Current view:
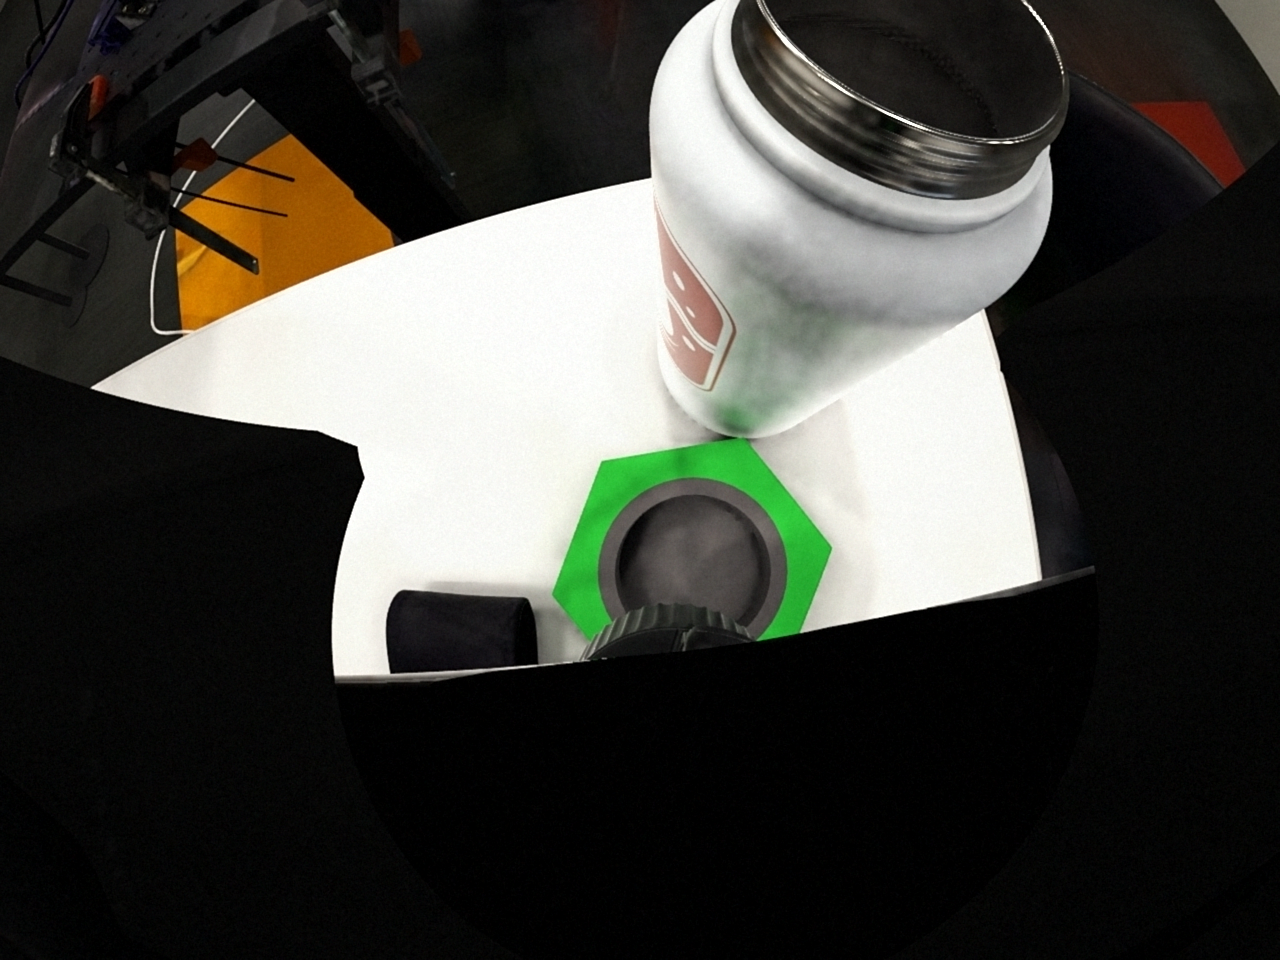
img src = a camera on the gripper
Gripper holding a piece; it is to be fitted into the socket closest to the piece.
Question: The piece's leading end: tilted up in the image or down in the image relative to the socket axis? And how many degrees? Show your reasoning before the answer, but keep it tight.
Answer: Leading end at (673, 696)
10 mm back along its center line: (673, 711)
If it were straight, that would be at (673, 706)
The difference has a component of 4.6 px down in the image
At about 2.89 px/mm, that's 4.6 / 2.89 = 1.6 mm
Its back end leans asin(1.6 / 10) = 9° that way, so its leading end points up in the image
Answer: up, 9°
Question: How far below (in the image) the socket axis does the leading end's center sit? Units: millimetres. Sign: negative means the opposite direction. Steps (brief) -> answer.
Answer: Leading end at (673, 696), socket at (693, 573)
Gap along the axis ≈ 71.6 mm
Pushed straight in, it lands at (671, 646)
Its miss has a component of 73.1 px down in the image
Scale that way ≈ 2.18 px/mm
Offset = 73.1 / 2.18 = 33.5 mm
Answer: 33.5
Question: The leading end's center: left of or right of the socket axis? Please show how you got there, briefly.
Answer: Leading end at (673, 696), socket at (693, 573)
Gap along the axis ≈ 71.6 mm
Pushed straight in, it lands at (671, 646)
Its miss has a component of 21.1 px left
Scale that way ≈ 2.23 px/mm
Offset = 21.1 / 2.23 = 9.5 mm
Answer: left
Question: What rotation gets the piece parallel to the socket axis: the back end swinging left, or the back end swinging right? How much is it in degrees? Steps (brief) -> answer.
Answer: Leading end at (673, 696)
10 mm back along its center line: (673, 711)
If it were straight, that would be at (673, 706)
The difference has a component of 0.6 px left
At about 3.15 px/mm, that's 0.6 / 3.15 = 0.2 mm
Its back end leans asin(0.2 / 10) = 1° that way, so its leading end points right
Answer: right, 1°
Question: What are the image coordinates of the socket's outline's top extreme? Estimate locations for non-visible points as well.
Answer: (693, 494)
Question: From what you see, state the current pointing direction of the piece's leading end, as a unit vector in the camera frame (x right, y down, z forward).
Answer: [0.06, -0.12, 0.99]
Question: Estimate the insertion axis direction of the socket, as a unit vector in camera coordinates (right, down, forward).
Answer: [0.04, 0.04, 1.00]
